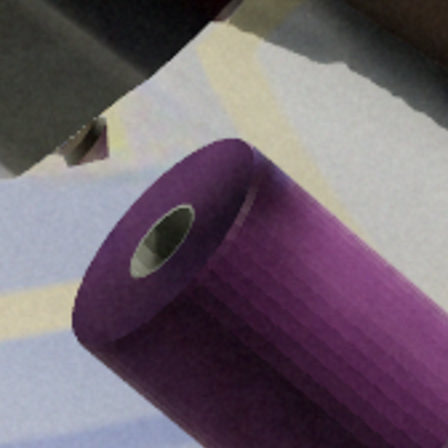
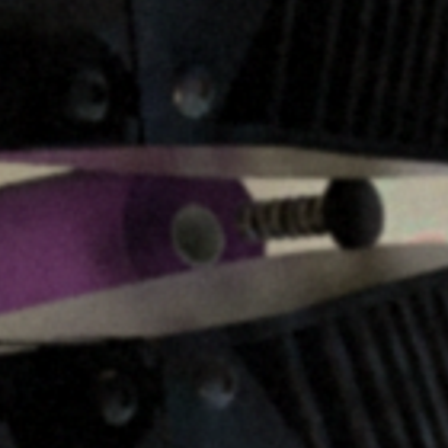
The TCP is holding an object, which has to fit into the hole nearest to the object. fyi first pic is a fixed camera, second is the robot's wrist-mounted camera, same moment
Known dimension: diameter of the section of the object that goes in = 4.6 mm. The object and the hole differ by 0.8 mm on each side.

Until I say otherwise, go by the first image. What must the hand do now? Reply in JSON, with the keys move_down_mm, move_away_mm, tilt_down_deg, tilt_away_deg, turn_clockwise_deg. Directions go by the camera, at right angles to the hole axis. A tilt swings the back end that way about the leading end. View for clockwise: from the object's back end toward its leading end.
{"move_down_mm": 2.1, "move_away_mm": 2.1, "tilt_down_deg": -3, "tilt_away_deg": -7, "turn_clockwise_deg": 0}
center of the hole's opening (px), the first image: [162, 241]
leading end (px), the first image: [108, 158]
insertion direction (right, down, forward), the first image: [0.72, 0.60, 0.34]
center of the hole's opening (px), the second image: [197, 236]
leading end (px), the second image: [233, 223]
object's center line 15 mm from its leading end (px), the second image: [361, 211]
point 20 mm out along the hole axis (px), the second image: [345, 209]
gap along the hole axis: 8.1 mm
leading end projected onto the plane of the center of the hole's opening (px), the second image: [174, 234]
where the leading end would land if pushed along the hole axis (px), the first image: [188, 226]
